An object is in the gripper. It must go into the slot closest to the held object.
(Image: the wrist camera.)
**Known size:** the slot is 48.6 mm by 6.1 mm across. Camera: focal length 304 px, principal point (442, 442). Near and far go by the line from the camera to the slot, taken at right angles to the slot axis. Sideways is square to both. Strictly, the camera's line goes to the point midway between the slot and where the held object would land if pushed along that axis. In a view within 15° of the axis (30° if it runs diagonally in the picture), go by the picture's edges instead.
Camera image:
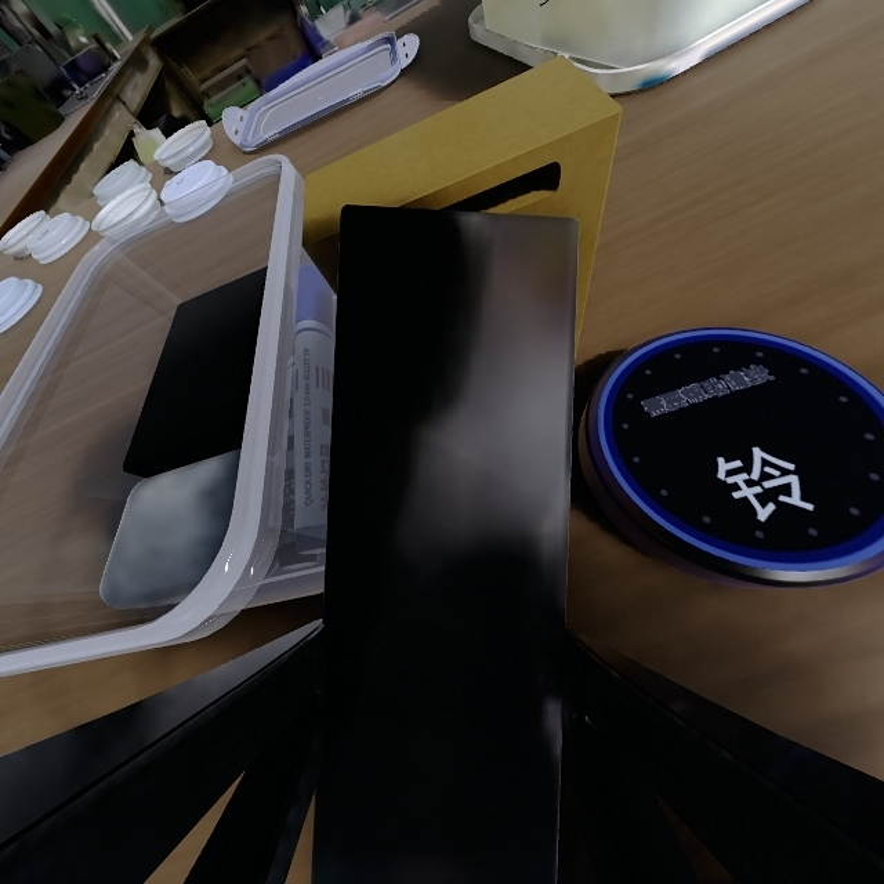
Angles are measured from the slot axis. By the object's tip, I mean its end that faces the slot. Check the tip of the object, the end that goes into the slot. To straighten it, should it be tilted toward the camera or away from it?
Away from it
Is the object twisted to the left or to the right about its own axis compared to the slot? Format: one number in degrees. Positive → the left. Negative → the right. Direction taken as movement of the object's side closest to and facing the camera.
-15
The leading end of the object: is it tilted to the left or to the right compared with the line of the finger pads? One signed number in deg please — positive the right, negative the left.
0
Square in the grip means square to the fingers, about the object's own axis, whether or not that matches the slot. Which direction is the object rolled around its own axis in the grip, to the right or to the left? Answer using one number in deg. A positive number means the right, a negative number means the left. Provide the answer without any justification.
1
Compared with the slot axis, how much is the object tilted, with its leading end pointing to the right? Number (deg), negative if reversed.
21
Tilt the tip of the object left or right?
Left
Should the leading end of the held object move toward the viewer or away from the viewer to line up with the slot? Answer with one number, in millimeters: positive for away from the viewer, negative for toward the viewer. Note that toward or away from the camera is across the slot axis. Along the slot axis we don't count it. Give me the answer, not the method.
4.6
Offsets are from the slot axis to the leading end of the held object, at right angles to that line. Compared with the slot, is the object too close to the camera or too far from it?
Too close
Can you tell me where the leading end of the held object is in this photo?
(460, 215)
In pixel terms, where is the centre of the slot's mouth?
(452, 219)
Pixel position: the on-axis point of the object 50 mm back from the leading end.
(450, 462)
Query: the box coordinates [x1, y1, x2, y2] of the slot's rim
[350, 158, 561, 270]
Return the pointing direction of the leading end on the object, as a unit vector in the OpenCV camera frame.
[0.04, -1.00, 0.01]
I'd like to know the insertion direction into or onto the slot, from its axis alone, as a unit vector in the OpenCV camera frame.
[-0.17, -0.88, 0.45]
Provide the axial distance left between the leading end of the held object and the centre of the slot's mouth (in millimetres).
8.4 mm
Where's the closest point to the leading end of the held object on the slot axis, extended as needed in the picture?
(460, 240)
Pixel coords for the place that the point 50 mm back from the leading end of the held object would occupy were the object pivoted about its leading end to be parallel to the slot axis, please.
(537, 427)
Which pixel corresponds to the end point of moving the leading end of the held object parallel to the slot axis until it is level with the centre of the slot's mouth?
(452, 194)
